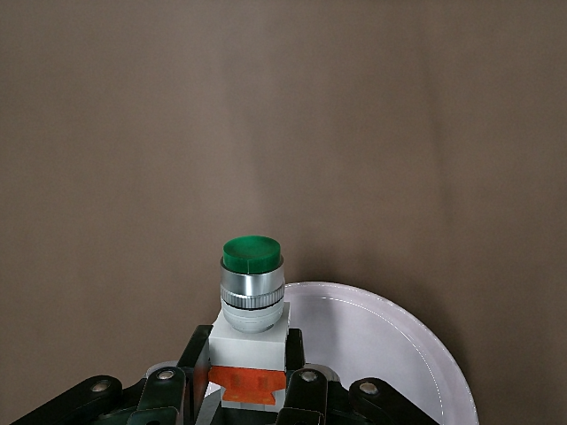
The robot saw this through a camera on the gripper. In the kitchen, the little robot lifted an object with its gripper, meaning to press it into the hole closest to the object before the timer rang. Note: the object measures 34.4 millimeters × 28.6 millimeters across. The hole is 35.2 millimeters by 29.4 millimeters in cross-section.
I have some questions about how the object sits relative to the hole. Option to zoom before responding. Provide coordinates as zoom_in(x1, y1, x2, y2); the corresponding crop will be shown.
zoom_in(110, 155, 380, 425)
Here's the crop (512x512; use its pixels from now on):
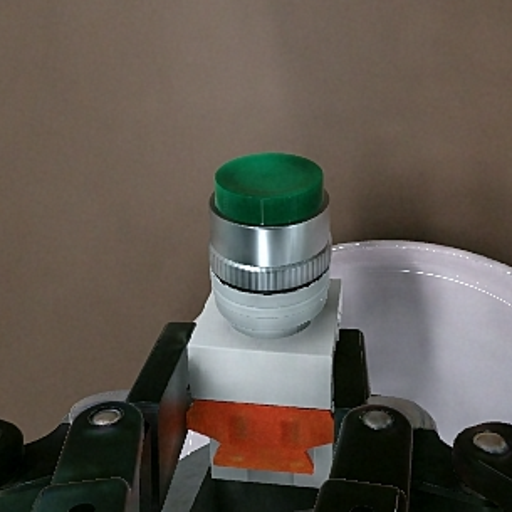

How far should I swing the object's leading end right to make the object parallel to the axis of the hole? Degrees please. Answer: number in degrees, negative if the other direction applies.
6

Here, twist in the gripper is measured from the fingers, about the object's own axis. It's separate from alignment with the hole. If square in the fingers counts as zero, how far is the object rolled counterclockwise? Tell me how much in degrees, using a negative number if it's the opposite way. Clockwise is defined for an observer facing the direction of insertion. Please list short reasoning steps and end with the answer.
Across its leading end, its midline runs from (216, 461) to (333, 472)
Square in the fingers, that would run from (215, 466) to (333, 467)
So it's rolled about 6° clockwise
=> -6

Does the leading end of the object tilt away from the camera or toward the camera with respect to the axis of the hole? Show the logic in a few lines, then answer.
If it were straight, the object would be seen about 63° from end-on
It's seen about 42° from end-on
Its tail end leans 63 - 42 = 21° toward the camera, so its leading end points away from the camera
=> Away

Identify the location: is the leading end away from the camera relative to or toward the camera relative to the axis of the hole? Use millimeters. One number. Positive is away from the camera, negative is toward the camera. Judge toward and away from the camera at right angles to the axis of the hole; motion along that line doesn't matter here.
-14.6

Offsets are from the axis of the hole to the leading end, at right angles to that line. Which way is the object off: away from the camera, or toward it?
toward

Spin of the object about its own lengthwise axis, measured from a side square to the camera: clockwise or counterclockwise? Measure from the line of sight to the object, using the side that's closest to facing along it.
Clockwise
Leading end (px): (274, 466)
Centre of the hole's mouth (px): (259, 483)
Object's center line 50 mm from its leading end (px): (271, 300)
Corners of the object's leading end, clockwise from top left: (221, 445), (334, 455), (331, 489), (211, 478)
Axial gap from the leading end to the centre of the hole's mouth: 11.0 mm
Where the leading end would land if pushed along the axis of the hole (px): (281, 509)
